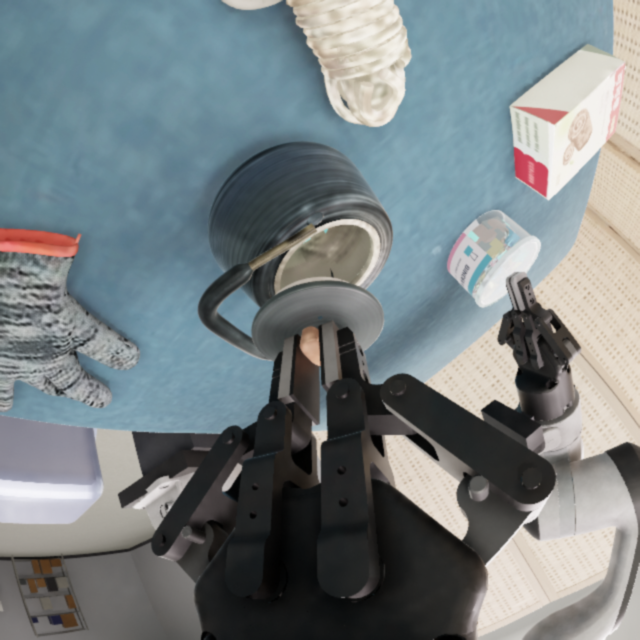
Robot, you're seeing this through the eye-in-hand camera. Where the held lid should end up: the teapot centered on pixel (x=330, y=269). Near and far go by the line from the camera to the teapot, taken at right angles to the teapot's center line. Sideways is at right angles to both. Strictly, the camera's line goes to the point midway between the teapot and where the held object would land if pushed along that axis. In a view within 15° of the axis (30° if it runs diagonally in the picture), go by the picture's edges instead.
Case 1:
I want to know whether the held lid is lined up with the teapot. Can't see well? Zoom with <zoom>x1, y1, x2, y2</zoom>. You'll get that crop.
<zoom>190, 150, 430, 390</zoom>
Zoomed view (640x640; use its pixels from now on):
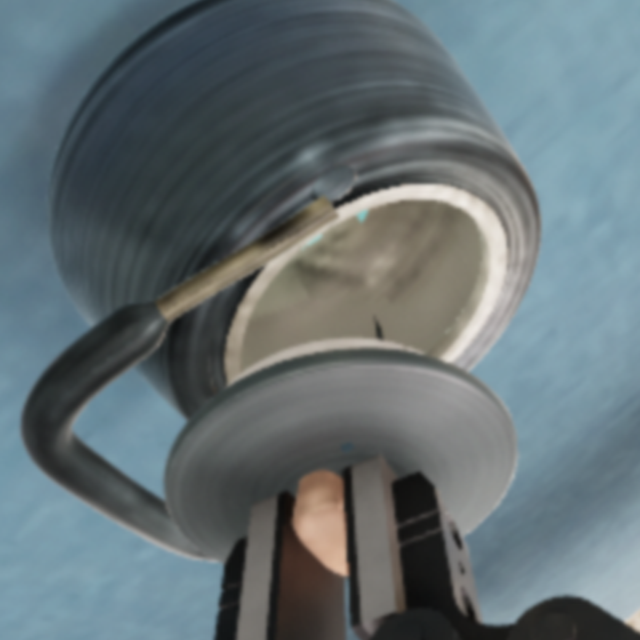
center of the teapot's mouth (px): [375, 319]
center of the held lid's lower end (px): [335, 434]
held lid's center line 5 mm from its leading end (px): [338, 455]
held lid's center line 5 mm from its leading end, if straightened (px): [347, 454]
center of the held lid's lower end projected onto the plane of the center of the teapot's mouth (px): [302, 382]

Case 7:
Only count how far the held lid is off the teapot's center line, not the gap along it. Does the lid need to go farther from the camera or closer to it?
Closer to the camera, by 3.4 mm.

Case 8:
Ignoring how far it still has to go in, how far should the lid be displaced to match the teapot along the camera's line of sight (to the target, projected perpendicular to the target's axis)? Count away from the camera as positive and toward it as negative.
-3.4 mm

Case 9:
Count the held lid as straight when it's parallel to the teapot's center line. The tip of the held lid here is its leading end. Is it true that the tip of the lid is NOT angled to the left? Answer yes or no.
yes

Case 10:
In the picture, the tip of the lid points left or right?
right

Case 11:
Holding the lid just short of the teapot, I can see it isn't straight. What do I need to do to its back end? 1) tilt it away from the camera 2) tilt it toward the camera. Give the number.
1

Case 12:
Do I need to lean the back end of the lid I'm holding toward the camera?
No.

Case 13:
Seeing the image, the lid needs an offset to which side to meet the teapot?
The right

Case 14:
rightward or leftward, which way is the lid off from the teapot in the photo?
leftward
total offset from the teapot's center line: 18.1 mm
